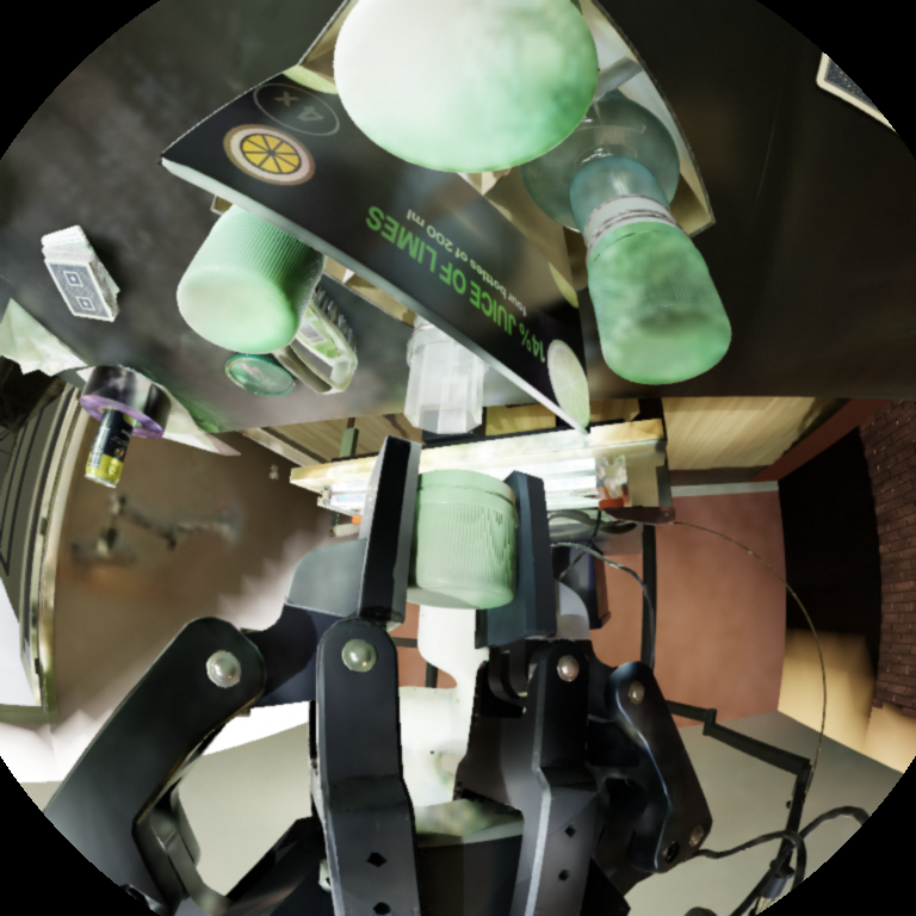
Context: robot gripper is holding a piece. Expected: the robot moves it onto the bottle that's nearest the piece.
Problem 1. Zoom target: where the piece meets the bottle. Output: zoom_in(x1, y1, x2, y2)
zoom_in(380, 310, 790, 720)
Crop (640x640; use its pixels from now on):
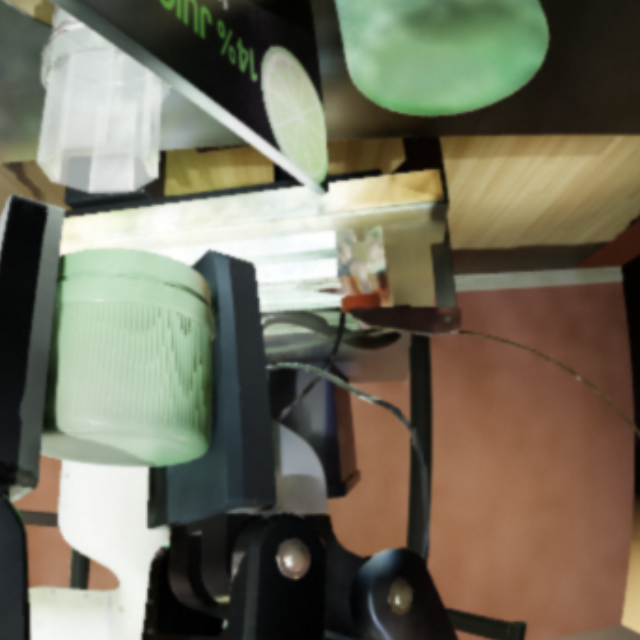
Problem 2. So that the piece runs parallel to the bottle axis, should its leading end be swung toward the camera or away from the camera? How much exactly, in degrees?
13° toward
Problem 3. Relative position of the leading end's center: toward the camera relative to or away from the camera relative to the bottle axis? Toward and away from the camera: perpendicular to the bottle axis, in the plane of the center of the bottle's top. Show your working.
Leading end at (121, 292), bottle at (97, 169)
Gap along the axis ≈ 23.2 mm
Pushed straight on, it lands at (130, 146)
Its miss has a component of 25.8 px toward the camera
Scale that way ≈ 2.75 px/mm
Offset = 25.8 / 2.75 = 9.4 mm
Final answer: toward
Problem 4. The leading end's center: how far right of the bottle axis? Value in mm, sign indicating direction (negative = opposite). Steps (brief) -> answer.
Leading end at (121, 292), bottle at (97, 169)
Gap along the axis ≈ 23.2 mm
Pushed straight on, it lands at (130, 146)
Its miss has a component of 30.7 px right
Scale that way ≈ 6.18 px/mm
Offset = 30.7 / 6.18 = 5.0 mm
Final answer: 5.0
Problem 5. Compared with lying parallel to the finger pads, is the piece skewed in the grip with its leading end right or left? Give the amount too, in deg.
0°
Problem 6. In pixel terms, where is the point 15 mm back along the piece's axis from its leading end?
(114, 394)
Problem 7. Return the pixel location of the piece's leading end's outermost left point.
(33, 284)
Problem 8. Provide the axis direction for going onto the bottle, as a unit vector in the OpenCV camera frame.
[0.06, -0.94, 0.34]
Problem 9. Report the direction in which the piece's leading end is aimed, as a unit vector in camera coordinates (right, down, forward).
[0.06, -0.84, 0.54]
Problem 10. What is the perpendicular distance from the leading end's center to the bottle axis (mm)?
10.6
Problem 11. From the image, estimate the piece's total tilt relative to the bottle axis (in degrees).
13
